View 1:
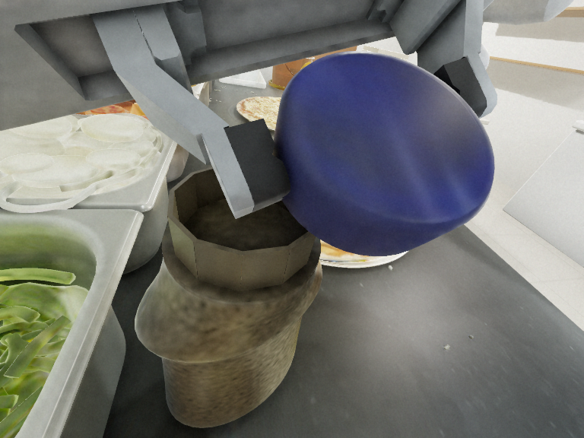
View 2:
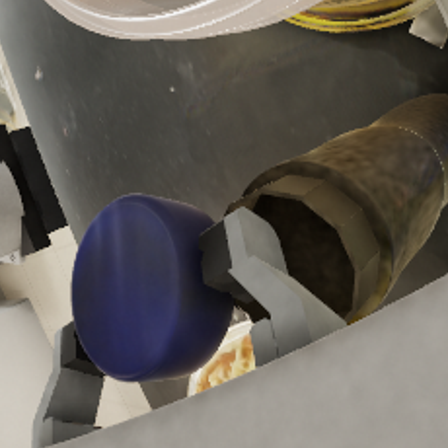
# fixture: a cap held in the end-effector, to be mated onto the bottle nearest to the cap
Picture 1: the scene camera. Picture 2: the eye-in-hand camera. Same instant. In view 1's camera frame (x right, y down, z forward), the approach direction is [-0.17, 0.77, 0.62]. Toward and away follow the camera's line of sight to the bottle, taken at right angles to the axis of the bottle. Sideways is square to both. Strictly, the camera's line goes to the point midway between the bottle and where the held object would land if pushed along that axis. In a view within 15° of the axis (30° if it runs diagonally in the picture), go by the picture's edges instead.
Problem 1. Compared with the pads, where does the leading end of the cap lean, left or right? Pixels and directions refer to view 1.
Left

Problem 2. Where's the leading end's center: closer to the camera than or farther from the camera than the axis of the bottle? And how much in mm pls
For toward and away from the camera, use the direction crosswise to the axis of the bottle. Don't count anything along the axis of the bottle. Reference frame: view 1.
Farther, 7 mm

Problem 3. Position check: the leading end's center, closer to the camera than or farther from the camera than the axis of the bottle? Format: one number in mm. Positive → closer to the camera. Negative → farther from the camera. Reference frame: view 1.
-7

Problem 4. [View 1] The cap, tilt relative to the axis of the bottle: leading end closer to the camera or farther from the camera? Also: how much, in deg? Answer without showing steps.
Farther, 27.1°

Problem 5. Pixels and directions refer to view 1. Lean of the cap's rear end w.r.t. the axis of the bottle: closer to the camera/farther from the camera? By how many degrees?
Closer, 27.1°
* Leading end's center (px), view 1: [359, 170]
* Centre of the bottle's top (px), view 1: [249, 198]
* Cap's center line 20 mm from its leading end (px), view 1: [394, 122]
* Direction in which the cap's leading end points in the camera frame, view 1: [-0.16, 0.39, 0.91]
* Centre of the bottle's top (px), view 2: [281, 271]
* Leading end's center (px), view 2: [167, 290]
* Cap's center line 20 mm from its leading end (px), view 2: [118, 287]
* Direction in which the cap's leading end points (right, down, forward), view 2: [0.71, 0.13, 0.69]
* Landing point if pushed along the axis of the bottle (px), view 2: [198, 271]
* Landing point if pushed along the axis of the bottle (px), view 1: [344, 208]

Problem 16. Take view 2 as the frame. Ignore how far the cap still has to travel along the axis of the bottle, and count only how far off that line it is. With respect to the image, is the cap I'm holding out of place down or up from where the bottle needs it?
up

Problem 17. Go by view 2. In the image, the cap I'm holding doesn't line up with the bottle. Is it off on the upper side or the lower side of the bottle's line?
upper
